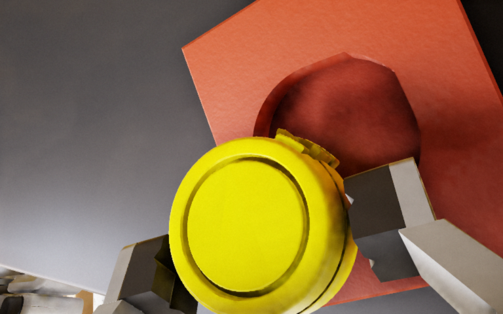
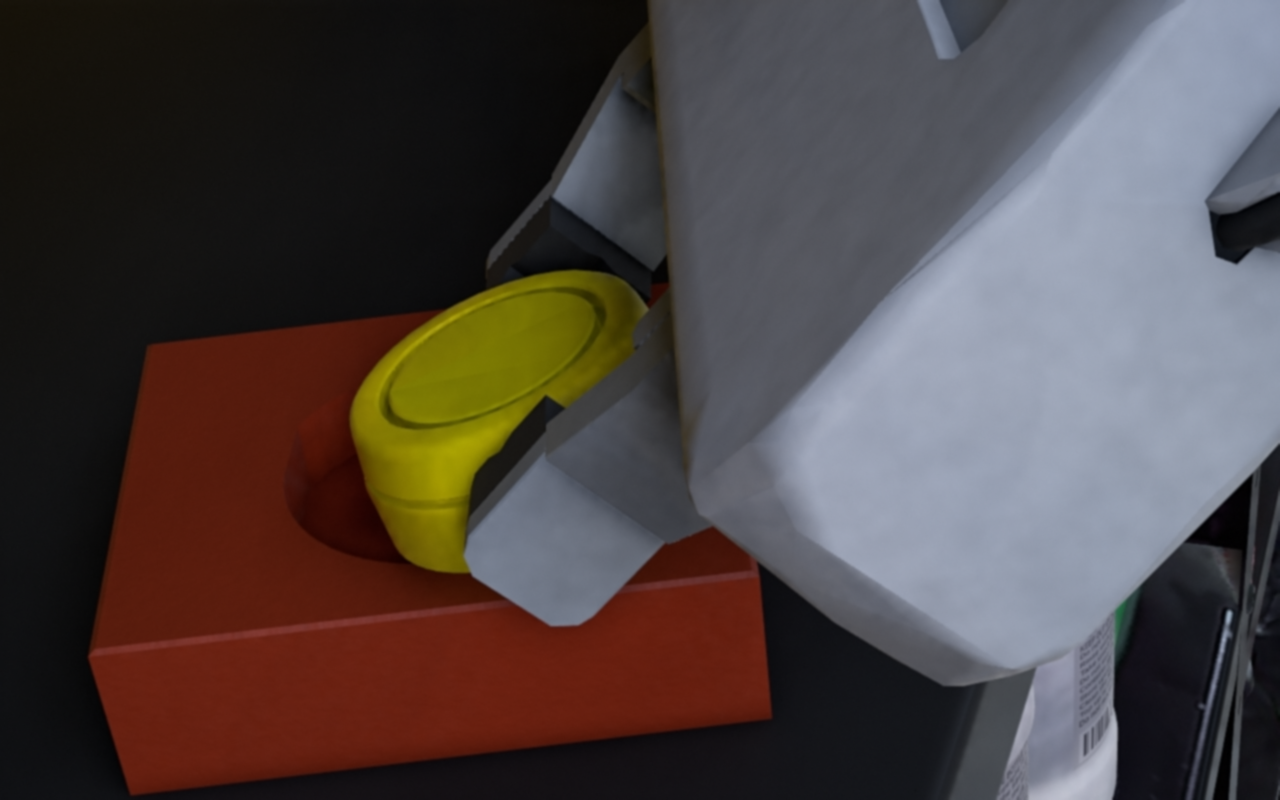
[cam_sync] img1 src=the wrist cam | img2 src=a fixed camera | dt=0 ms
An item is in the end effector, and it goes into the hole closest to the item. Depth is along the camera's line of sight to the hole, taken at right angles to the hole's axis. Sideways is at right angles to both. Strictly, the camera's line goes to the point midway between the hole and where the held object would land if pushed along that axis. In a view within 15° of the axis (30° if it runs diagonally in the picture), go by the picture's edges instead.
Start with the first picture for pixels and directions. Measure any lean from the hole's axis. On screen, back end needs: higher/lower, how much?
Lower, 15.9°
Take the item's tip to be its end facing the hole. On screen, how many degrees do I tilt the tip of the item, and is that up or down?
15.9°, up
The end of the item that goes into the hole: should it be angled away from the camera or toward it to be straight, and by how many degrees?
Toward the camera, 7.1°
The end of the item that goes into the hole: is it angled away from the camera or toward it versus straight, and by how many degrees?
Away from the camera, 7.1°
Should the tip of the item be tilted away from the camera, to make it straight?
No
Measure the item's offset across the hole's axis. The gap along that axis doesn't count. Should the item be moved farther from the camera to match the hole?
No
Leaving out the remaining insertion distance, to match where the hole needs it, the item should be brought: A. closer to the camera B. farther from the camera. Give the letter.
A
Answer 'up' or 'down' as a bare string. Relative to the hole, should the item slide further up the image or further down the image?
up
